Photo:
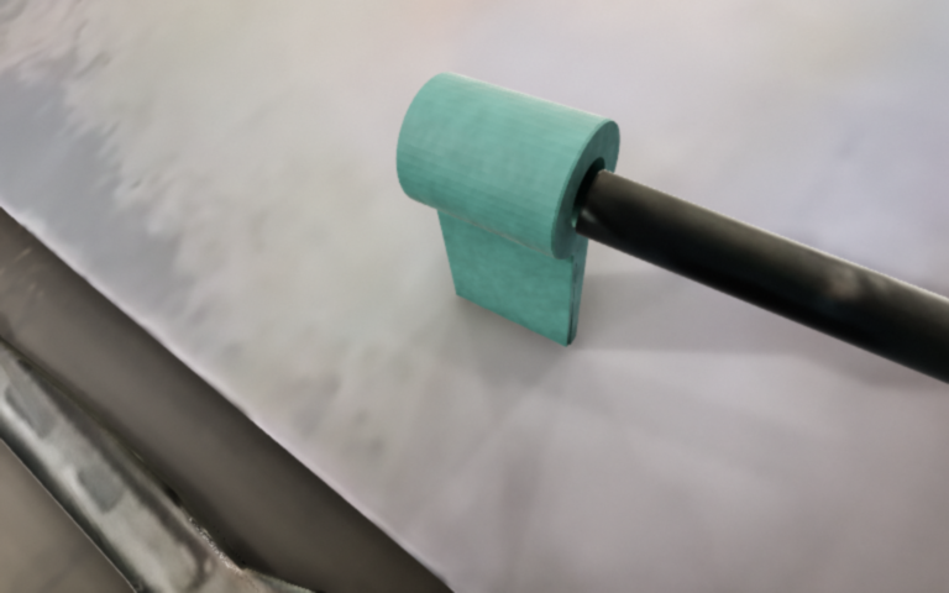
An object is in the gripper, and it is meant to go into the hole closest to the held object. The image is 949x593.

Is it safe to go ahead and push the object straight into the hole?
No. Swing the object's back end 10° to the near side, pivoting on its leading end. Shift the object 1.5 mm toward the top of the picture and 4.9 mm to the far side. Then push it straight in.
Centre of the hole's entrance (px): (588, 193)
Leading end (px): (587, 201)
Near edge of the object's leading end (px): (583, 200)
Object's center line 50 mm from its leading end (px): (850, 303)
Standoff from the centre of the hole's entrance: 1.8 mm
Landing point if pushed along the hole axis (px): (579, 198)
